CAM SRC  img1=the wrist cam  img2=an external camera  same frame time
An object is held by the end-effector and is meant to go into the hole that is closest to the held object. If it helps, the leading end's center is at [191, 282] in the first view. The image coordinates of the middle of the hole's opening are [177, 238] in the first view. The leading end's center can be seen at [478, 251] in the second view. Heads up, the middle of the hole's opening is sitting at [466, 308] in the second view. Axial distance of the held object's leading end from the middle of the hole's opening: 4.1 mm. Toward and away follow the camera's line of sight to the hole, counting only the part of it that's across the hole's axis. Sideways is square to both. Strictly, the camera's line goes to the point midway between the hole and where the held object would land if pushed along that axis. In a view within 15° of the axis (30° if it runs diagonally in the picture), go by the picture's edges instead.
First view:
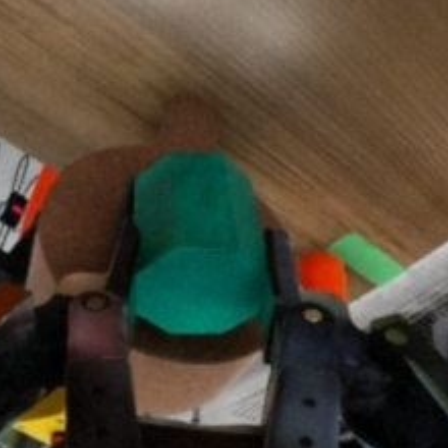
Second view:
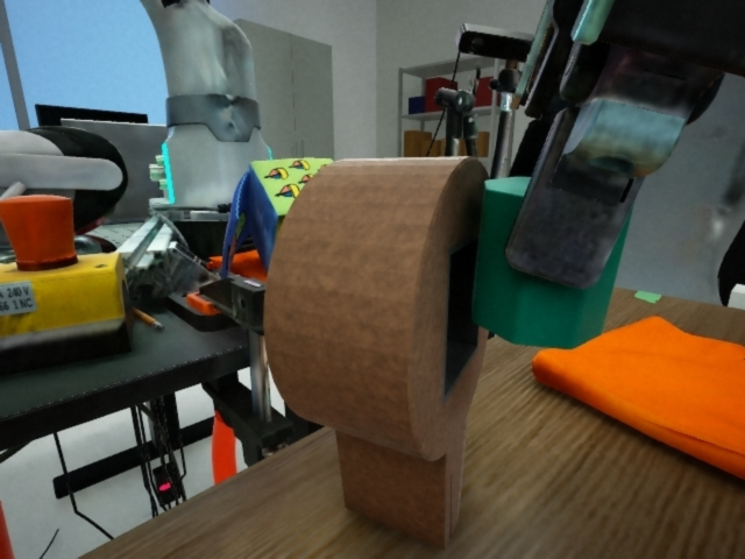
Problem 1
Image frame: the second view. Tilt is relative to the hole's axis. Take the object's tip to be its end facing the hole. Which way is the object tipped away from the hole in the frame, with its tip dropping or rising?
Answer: dropping
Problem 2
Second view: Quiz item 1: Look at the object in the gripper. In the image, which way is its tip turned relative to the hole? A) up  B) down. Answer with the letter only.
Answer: B
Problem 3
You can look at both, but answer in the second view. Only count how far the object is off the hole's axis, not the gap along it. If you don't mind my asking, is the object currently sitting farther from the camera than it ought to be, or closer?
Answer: closer
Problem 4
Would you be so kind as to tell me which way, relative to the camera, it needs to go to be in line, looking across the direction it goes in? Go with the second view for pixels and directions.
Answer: Away from the camera
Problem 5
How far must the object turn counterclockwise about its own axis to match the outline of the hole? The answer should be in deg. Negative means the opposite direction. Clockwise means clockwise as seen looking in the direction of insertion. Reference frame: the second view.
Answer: -7
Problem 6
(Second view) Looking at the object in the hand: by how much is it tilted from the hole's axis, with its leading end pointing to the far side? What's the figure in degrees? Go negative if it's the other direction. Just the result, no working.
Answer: -15
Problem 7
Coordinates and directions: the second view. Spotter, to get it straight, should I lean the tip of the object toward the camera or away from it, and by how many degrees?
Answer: Away from the camera, 15°
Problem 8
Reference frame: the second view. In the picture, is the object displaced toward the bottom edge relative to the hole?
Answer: No
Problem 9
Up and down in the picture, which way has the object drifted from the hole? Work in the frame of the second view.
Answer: Up
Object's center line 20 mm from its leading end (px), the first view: [197, 239]
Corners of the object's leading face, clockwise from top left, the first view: [162, 236], [214, 237], [226, 333], [165, 334]
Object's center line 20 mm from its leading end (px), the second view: [547, 256]
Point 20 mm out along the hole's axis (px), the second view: [528, 318]
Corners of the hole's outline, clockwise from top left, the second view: [450, 254], [484, 234], [477, 346], [444, 397]
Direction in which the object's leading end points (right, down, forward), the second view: [-0.98, -0.08, 0.20]
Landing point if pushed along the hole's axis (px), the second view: [465, 250]
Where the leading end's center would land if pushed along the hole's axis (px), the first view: [187, 289]
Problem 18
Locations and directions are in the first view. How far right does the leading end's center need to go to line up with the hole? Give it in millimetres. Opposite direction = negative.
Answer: -11.4
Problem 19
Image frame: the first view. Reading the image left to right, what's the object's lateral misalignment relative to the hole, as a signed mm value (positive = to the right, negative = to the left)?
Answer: +11.4 mm
